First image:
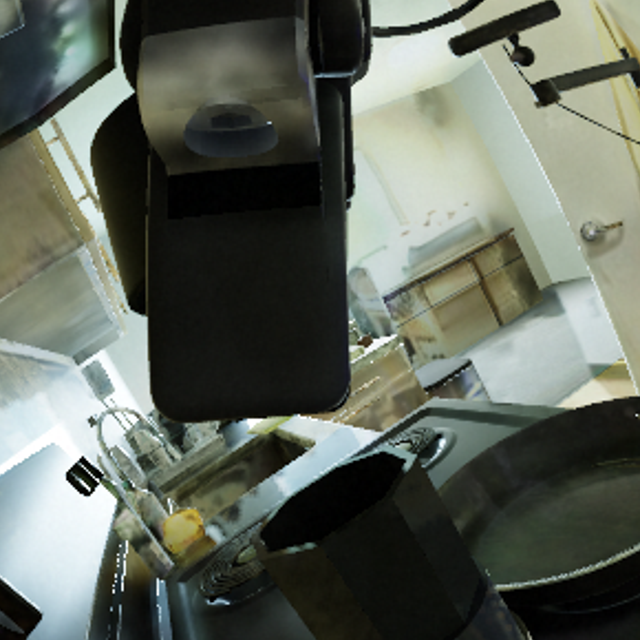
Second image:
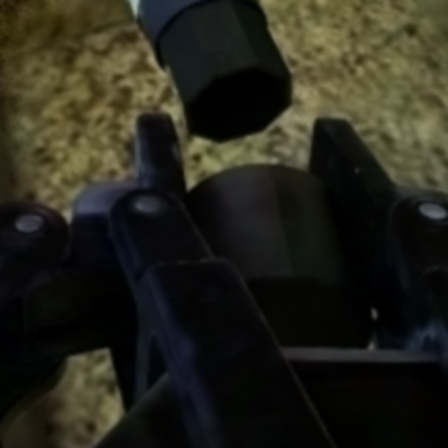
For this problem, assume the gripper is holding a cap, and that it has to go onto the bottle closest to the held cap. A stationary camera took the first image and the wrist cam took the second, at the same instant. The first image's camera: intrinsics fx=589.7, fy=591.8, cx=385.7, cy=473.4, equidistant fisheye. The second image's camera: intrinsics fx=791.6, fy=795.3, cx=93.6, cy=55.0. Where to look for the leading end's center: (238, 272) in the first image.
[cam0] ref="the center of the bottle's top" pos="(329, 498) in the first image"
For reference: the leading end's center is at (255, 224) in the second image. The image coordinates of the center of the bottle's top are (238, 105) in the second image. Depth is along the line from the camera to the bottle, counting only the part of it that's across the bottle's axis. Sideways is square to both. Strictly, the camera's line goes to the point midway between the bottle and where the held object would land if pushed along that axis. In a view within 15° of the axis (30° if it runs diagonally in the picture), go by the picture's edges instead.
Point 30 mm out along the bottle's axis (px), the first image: (215, 307)
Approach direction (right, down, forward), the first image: [0.47, 0.82, 0.33]
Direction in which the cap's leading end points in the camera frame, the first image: [0.33, 0.94, 0.11]
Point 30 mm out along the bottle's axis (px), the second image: (285, 217)
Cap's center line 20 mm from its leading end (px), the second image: (271, 312)
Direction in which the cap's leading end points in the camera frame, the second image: [0.03, -0.58, 0.82]
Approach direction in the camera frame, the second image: [-0.19, -0.70, 0.69]
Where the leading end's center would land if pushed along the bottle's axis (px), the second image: (206, 97)
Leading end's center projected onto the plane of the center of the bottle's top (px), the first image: (350, 466)
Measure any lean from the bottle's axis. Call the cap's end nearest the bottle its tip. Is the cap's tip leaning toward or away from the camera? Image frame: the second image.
It's leaning away from the camera.
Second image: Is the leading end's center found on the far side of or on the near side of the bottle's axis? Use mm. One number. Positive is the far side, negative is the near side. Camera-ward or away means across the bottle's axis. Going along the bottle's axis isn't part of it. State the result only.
-7.0
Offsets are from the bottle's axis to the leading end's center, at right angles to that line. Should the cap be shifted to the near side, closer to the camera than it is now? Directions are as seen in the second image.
No
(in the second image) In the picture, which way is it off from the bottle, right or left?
left
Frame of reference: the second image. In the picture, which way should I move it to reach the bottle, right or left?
right
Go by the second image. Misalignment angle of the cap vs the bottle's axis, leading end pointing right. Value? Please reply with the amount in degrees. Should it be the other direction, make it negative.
8
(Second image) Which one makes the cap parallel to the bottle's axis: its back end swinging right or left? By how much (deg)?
Right, 8°
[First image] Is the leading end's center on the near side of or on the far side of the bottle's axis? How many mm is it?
Far side, 7.7 mm
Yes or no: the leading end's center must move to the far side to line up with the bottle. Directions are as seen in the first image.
No
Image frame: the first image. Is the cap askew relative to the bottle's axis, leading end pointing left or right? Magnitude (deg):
Left, 11°
